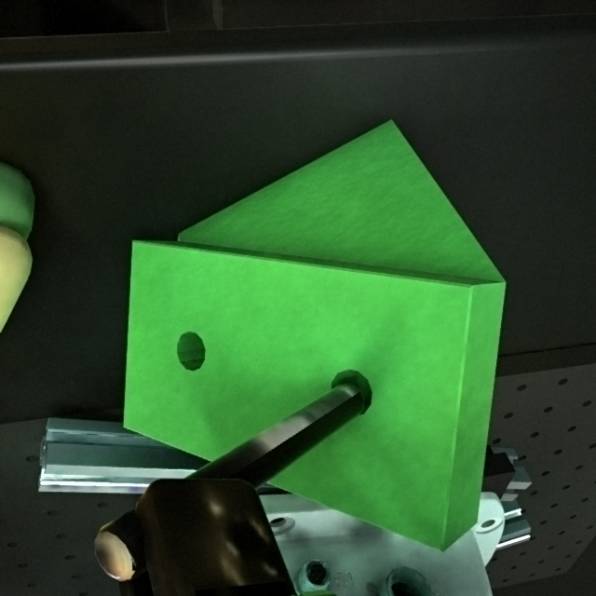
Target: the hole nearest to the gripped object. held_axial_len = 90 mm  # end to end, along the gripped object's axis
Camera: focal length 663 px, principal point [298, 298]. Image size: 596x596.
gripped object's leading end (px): [350, 398]
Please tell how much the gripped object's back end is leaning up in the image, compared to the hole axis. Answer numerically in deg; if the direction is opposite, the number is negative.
-8
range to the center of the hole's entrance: 18.6 cm
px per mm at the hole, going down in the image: 3.7
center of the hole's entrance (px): [350, 392]
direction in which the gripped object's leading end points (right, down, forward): [0.50, -0.16, 0.85]
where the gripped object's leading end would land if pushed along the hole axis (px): [353, 398]
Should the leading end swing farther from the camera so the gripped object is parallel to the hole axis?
no
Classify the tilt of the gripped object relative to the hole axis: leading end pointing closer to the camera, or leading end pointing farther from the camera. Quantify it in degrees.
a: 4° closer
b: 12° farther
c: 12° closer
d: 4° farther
d
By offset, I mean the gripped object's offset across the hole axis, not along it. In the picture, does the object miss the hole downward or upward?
It misses downward in the picture.
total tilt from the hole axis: 9°
